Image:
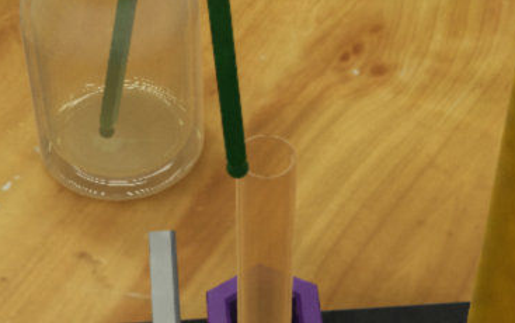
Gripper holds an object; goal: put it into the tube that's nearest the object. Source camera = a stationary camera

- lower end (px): (238, 175)
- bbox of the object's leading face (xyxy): [227, 168, 249, 183]
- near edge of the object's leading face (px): (238, 183)
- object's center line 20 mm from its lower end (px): (229, 98)
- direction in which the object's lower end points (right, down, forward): [0.08, 0.76, 0.65]
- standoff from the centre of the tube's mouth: 2 mm
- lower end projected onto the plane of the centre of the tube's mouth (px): (238, 182)
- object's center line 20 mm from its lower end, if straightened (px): (238, 105)
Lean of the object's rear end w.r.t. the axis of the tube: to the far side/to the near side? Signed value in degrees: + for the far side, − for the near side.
5
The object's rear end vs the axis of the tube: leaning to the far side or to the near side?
far side
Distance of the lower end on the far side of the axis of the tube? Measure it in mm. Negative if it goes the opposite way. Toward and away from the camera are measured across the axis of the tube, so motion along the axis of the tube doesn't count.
-7
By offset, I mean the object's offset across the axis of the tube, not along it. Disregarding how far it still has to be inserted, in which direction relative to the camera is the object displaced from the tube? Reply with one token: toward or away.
toward
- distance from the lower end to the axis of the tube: 9 mm
